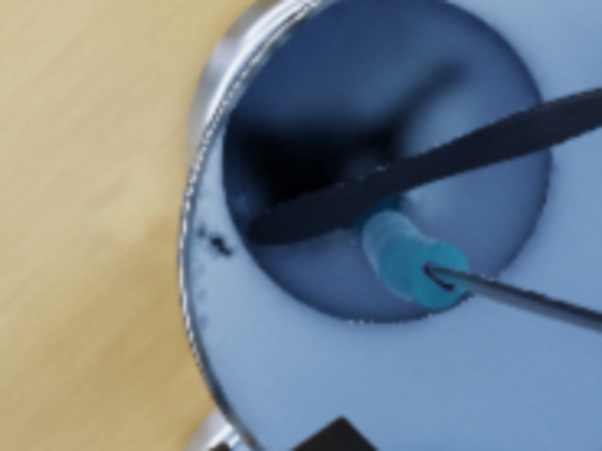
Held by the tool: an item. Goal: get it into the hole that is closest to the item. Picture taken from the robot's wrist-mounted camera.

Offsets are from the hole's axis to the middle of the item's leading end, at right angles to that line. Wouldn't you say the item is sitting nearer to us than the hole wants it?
Yes
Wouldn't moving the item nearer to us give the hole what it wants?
No
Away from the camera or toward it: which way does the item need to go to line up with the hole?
away
